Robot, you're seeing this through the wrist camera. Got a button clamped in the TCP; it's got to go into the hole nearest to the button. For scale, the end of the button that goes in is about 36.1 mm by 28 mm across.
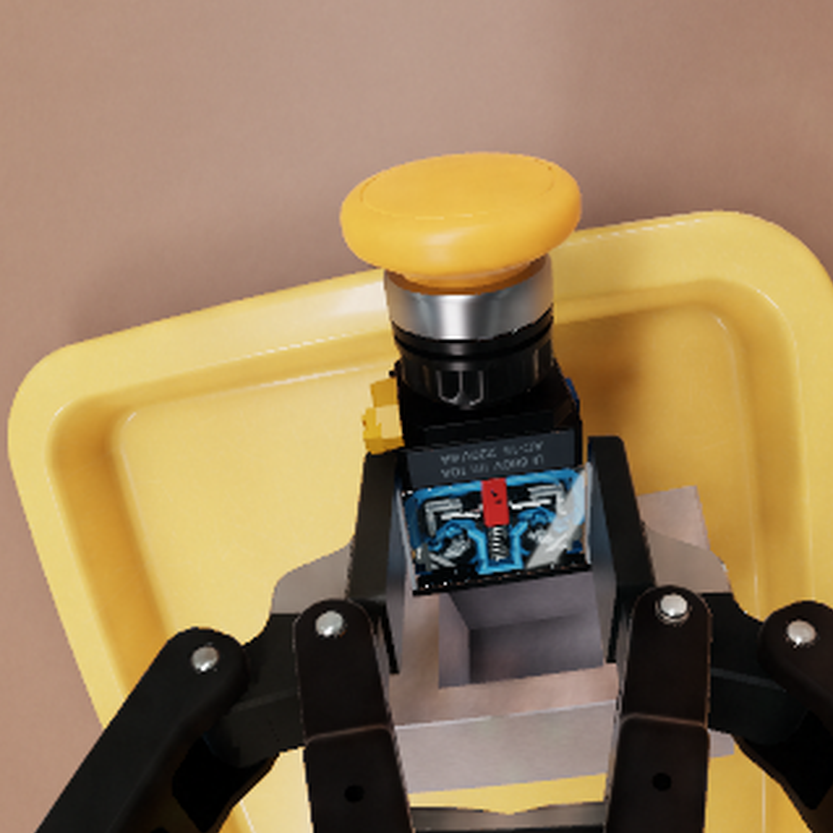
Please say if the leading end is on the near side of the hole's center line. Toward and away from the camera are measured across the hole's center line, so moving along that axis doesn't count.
no

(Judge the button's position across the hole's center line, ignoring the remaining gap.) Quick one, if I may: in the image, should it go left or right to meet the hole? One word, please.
left

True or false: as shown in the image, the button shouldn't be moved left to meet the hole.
False

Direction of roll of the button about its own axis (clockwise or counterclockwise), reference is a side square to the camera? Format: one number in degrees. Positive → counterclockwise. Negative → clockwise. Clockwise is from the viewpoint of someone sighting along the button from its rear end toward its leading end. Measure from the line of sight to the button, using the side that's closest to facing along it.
4

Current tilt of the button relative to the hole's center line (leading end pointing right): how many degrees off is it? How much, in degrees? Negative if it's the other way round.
-13

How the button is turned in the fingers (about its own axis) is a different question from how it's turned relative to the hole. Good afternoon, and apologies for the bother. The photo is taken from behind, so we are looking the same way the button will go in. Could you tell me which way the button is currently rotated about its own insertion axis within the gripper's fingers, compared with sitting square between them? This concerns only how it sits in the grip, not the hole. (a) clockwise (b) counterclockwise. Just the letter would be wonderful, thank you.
b

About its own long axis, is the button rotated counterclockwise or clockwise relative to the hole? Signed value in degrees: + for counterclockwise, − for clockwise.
8

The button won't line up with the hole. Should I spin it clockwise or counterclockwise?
Spin it 8° clockwise.

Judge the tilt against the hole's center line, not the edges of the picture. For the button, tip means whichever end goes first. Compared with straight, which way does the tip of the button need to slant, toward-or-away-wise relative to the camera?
Away from the camera

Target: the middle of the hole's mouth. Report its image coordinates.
x=517, y=620

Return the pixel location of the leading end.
x=493, y=537

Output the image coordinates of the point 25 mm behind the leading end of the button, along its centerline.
x=484, y=442

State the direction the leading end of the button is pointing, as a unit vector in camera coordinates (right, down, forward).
[0.11, 0.76, 0.64]

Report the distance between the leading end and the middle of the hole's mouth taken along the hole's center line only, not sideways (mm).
30 mm

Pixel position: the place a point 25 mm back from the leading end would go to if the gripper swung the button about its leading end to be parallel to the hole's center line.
x=461, y=463

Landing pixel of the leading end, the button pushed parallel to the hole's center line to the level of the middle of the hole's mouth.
x=524, y=608

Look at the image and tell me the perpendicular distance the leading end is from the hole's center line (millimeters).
4 mm
